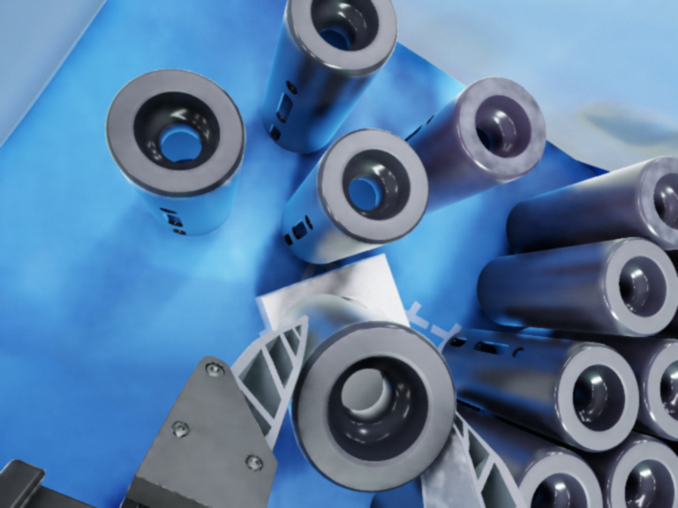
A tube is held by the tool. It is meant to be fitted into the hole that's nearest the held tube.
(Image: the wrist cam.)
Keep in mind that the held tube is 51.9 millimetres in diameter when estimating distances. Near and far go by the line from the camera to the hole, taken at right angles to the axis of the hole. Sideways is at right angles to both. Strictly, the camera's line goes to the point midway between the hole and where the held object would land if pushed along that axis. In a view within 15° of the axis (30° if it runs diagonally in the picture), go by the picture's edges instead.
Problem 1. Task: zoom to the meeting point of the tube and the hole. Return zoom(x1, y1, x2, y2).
zoom(180, 130, 540, 490)
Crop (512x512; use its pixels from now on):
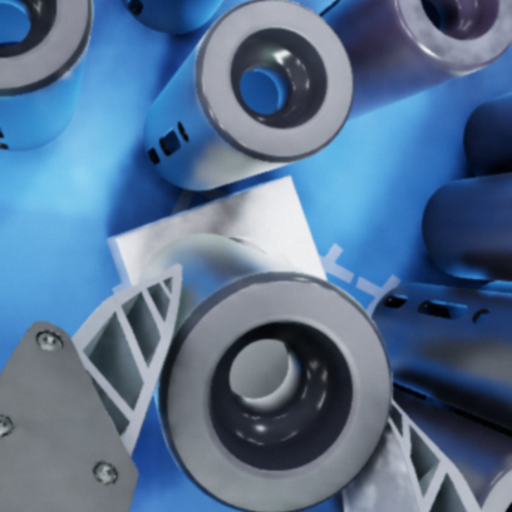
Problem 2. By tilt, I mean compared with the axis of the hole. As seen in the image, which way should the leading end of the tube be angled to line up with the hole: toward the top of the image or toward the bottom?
bottom
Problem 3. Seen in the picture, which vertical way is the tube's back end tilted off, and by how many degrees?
Down, 6°
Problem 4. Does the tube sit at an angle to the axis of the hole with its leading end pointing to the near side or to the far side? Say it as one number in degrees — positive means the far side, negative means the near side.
3
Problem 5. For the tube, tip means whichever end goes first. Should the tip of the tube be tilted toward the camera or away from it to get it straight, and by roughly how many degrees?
Toward the camera, 3°
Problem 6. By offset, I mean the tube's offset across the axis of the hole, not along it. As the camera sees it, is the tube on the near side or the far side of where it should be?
the near side
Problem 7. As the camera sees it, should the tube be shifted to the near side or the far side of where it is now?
the far side
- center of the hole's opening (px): [242, 305]
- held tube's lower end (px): [202, 300]
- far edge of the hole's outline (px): [301, 326]
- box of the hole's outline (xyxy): [175, 237, 304, 375]
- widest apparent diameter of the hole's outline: 139 px
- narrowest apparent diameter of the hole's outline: 129 px
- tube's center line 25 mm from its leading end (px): [213, 313]
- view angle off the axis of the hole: 18°
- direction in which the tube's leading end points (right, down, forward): [-0.19, 0.01, 0.98]
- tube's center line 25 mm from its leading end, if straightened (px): [219, 306]
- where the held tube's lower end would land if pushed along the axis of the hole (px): [197, 298]
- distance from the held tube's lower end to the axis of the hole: 19.0 mm
